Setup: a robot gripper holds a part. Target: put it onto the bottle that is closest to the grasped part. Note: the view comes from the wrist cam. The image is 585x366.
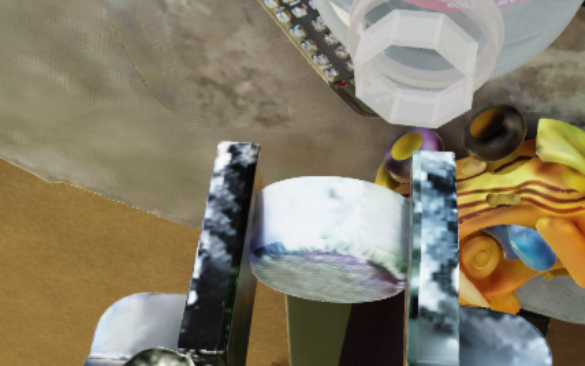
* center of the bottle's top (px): (412, 85)
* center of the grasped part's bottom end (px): (334, 212)
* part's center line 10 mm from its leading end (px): (329, 272)
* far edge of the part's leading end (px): (325, 243)
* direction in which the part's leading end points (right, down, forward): [0.10, -0.85, 0.52]
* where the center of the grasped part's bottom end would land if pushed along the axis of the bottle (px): (363, 109)
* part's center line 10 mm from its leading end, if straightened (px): (320, 263)
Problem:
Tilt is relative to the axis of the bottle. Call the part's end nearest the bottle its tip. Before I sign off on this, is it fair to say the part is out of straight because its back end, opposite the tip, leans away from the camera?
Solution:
Yes
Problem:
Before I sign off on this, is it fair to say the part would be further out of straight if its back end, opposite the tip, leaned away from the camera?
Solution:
Yes
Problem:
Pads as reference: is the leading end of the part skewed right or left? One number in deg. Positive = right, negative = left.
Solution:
0
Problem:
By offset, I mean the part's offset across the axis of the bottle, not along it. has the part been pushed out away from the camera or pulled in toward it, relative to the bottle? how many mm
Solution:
pushed out away from the camera, 8.9 mm
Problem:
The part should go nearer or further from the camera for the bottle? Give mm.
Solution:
Nearer, 8.9 mm.
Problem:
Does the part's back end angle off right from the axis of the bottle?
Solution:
yes
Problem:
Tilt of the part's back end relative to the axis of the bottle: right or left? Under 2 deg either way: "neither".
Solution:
right
